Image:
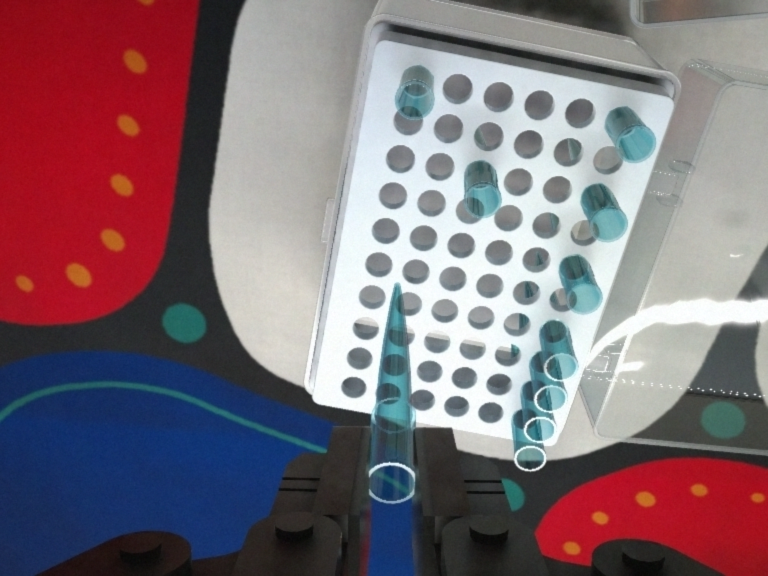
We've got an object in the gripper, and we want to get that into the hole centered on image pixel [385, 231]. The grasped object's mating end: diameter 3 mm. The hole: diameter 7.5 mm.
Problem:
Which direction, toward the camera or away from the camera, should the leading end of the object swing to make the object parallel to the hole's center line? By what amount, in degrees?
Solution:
Away, 0.7°
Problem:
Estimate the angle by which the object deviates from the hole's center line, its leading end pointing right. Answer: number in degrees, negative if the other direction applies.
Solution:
-1.5
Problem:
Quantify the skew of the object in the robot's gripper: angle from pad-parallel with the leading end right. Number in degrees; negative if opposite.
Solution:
0.6
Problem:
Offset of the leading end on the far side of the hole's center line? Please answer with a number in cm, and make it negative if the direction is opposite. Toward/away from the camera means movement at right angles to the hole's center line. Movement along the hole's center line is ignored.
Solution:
-0.1
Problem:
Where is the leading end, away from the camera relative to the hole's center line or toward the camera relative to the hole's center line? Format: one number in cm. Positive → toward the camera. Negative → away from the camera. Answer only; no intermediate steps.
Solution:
0.1
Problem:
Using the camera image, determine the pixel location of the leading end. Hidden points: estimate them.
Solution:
(397, 285)
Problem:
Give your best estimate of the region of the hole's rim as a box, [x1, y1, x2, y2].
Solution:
[372, 218, 399, 243]
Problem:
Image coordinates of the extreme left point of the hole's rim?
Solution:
(372, 229)
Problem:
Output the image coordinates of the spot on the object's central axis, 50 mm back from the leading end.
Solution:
(393, 408)
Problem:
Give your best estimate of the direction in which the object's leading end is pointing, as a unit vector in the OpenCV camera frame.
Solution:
[0.03, -0.47, 0.88]
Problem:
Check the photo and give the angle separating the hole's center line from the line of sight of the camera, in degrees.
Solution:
24.0°
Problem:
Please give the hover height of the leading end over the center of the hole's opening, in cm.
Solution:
3.2 cm
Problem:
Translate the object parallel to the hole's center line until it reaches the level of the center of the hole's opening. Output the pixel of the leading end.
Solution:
(402, 230)
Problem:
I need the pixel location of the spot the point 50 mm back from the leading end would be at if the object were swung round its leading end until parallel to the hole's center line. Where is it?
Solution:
(387, 405)
